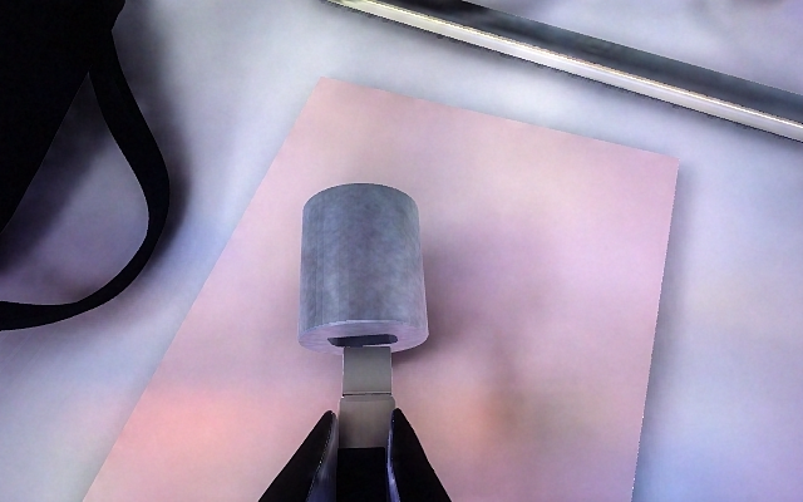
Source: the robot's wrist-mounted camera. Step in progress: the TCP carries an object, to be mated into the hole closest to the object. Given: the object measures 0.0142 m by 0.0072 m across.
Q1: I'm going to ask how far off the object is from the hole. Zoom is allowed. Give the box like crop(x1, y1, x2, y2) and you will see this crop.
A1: crop(260, 282, 480, 502)
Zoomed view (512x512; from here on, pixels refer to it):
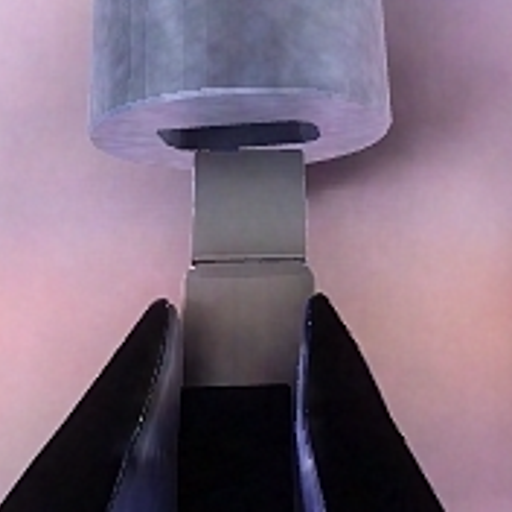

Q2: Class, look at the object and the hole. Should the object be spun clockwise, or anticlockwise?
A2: anticlockwise

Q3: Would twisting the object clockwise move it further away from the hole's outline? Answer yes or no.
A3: Yes

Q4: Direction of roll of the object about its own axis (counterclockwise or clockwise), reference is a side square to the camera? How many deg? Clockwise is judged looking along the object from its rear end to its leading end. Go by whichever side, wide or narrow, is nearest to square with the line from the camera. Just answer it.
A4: 0°

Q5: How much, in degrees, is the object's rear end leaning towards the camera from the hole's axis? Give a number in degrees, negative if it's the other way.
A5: +8

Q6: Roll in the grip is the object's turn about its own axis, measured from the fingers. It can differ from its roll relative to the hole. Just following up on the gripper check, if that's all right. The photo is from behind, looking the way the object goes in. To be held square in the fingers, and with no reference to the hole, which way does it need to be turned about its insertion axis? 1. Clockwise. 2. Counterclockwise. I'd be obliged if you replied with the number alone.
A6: 2

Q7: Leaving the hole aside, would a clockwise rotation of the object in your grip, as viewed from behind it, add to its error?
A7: Yes
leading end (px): (249, 156)
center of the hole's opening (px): (241, 136)
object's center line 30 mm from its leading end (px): (249, 459)
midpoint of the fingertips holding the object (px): (250, 348)
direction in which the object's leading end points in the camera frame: [-0.04, -0.83, 0.55]
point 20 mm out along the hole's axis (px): (245, 327)
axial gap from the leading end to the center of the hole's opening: 0.002 m
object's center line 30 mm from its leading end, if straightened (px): (256, 461)
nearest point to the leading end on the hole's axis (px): (242, 157)
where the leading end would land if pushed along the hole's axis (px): (248, 135)
